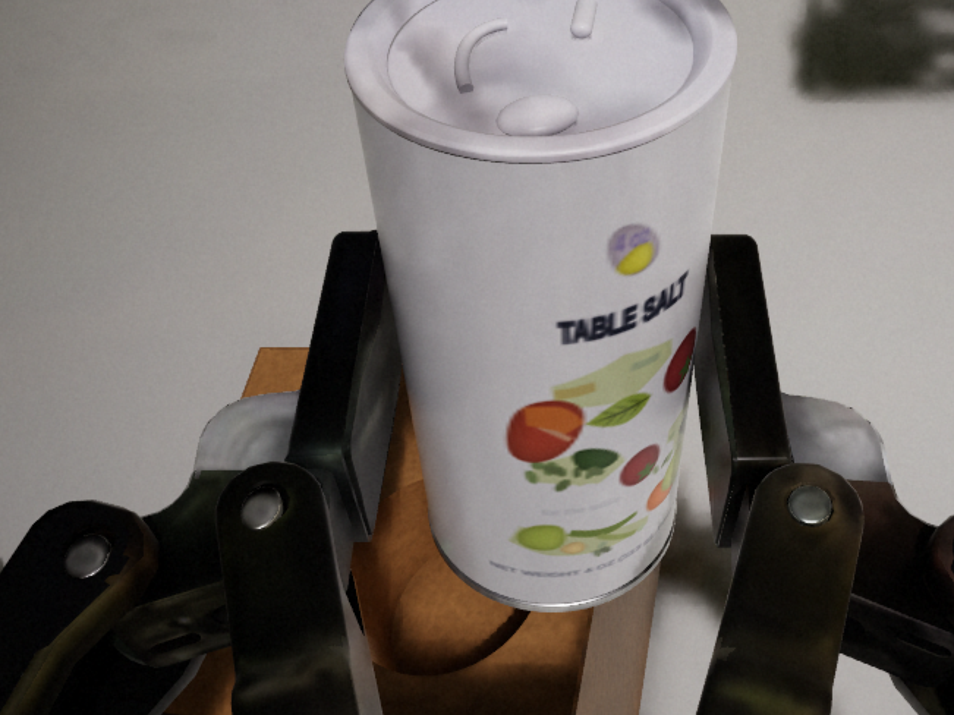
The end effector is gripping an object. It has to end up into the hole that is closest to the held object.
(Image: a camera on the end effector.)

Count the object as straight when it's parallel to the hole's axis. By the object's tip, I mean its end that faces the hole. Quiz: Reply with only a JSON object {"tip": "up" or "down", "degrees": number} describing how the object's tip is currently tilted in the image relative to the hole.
{"tip": "down", "degrees": 6.9}
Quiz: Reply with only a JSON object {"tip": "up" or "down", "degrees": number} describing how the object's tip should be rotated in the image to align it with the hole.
{"tip": "up", "degrees": 6.9}
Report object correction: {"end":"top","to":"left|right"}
{"end":"top","to":"left"}
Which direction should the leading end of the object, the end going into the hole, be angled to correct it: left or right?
right
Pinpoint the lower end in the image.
[552, 506]
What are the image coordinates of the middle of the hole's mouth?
[438, 569]
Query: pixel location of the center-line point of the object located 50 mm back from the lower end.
[545, 300]
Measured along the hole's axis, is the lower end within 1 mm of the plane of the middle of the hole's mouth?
no
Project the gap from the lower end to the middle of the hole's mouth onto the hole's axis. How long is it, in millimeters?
23 mm
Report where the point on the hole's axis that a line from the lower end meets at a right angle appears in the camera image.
[392, 517]
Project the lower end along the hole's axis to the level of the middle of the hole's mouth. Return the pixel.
[585, 561]
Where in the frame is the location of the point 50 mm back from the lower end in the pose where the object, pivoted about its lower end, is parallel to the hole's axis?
[451, 342]
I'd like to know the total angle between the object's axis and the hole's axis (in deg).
16.1°
